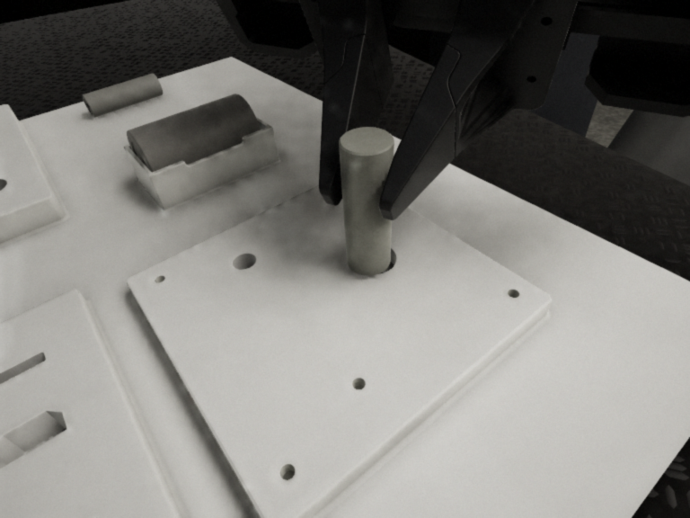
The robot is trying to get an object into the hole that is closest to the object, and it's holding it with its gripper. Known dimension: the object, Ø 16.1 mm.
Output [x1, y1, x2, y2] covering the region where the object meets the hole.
[220, 90, 470, 340]
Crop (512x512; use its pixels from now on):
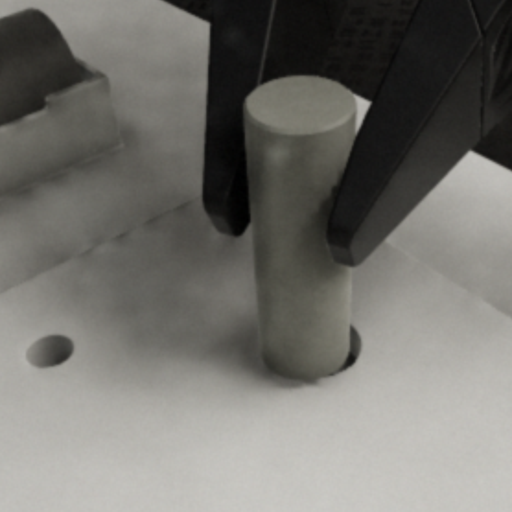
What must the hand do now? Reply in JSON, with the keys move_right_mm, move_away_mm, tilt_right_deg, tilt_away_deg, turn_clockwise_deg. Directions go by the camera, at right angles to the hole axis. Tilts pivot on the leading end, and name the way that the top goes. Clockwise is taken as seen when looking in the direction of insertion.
{"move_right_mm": 1.8, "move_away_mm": 2.9, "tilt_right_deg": -1, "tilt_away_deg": 1, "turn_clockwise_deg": 0}
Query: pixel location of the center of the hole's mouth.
(313, 344)
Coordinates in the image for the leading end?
(304, 349)
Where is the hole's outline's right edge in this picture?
(361, 342)
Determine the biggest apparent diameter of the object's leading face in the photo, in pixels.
89 px
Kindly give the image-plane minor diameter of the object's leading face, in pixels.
62 px
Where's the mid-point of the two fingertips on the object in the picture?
(287, 244)
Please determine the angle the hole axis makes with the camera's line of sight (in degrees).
46.9 degrees
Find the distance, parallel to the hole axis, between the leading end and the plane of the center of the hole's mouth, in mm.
1 mm
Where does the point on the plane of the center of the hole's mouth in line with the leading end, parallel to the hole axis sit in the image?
(304, 355)
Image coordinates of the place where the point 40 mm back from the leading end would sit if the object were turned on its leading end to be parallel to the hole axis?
(295, 156)
